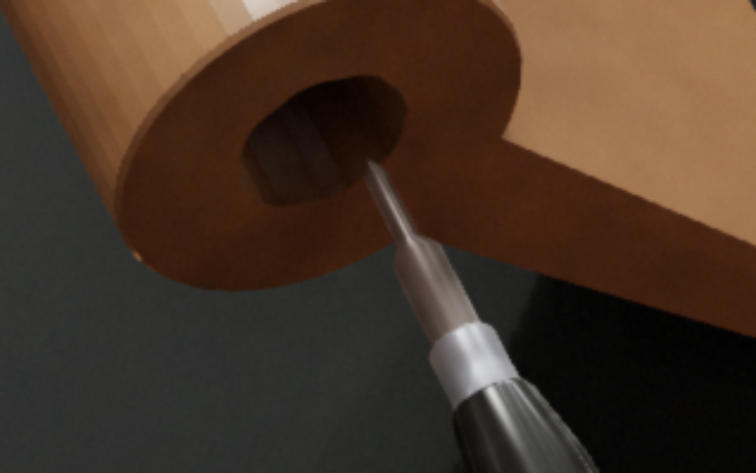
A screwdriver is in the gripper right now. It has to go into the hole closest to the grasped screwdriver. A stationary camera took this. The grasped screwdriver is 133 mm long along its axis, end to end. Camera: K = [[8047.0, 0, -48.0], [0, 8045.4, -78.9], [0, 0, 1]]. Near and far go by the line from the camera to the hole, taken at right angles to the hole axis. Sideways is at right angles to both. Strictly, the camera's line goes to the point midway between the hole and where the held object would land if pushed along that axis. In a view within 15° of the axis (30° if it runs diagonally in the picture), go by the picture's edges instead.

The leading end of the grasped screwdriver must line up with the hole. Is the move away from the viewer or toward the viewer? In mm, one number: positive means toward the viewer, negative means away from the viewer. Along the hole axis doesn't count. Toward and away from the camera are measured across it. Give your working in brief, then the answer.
Leading end at (365, 156), hole at (322, 141)
Gap along the axis ≈ 0.9 mm
Pushed straight in, it lands at (360, 147)
Its miss has a component of 24.6 px away from the viewer
Scale that way ≈ 7.74 px/mm
Offset = 24.6 / 7.74 = 3.2 mm
Final answer: 3.2
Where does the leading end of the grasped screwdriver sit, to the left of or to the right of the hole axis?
Right
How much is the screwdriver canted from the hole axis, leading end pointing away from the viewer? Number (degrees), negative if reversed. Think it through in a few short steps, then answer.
If it were straight, the screwdriver would be seen about 55° from end-on
It's seen about 66° from end-on
Its tail end leans 66 - 55 = 11° away from the viewer, so its leading end points toward the viewer
Final answer: -11
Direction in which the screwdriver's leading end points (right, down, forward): [-0.39, -0.81, 0.44]
